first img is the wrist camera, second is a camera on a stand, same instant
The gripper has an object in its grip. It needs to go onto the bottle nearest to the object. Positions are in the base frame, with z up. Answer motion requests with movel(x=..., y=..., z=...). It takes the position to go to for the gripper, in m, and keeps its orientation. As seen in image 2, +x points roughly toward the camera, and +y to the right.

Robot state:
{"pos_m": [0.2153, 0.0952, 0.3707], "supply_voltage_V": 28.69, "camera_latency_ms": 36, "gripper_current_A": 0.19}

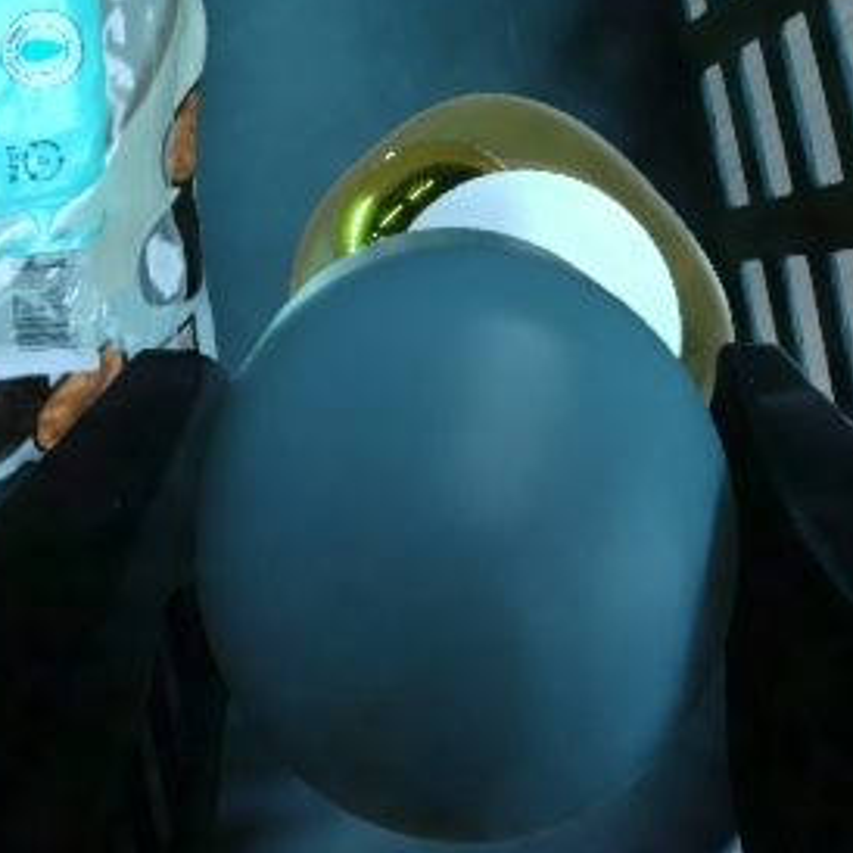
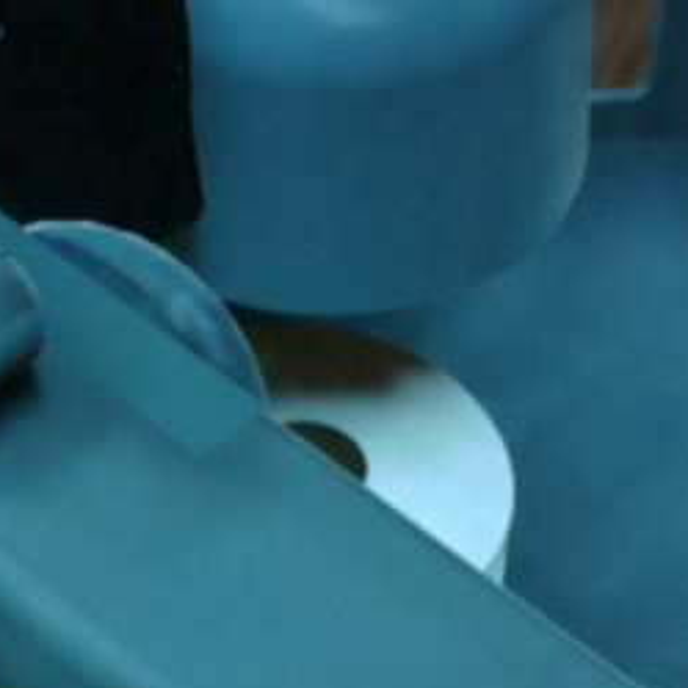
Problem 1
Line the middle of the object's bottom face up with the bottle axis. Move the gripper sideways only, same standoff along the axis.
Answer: movel(x=0.2265, y=0.0969, z=0.3707)

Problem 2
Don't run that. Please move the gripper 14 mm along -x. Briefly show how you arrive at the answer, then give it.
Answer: Now at [0.2153, 0.0952, 0.3707]
Move by [-0.0140, 0.0000, 0.0000]
x: 0.2153 - 0.0140 = 0.2013
y: 0.0952 + 0.0000 = 0.0952
z: 0.3707 + 0.0000 = 0.3707
=> movel(x=0.2013, y=0.0952, z=0.3707)
